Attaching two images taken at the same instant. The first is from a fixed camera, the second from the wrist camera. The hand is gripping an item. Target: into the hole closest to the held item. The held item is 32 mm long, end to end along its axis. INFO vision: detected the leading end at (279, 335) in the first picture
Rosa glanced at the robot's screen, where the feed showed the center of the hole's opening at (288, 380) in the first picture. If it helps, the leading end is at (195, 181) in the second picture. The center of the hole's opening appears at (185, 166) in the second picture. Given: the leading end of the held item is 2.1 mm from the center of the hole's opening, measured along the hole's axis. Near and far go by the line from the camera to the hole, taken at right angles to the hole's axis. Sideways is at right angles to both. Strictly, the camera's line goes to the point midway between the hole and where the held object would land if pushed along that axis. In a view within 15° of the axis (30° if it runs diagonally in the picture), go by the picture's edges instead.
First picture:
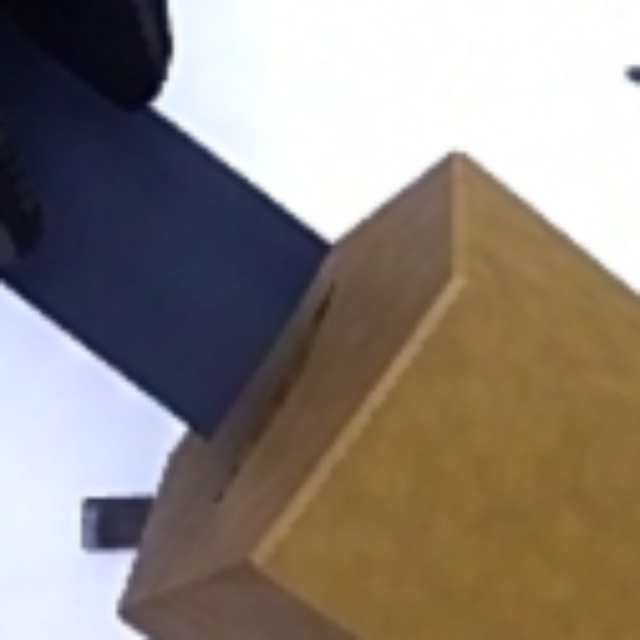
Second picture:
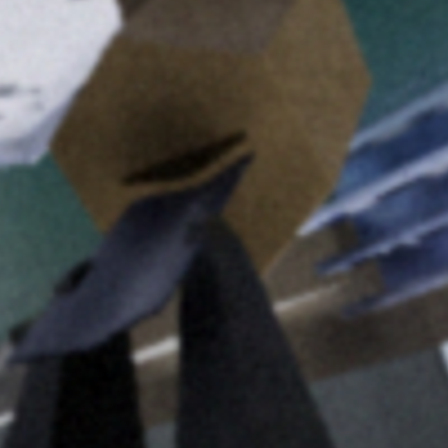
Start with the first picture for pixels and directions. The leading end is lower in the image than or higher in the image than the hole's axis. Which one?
higher
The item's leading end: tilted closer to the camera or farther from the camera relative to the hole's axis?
closer
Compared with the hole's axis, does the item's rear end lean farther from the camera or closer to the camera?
farther
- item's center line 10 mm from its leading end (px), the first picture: (138, 227)
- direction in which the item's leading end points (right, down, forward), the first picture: [0.79, 0.61, -0.06]
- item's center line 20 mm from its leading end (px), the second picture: (134, 272)
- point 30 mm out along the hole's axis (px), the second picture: (76, 339)
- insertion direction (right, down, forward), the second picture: [0.22, -0.35, 0.91]
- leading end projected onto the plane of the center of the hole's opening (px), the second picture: (200, 172)
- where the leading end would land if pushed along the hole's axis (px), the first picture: (308, 357)
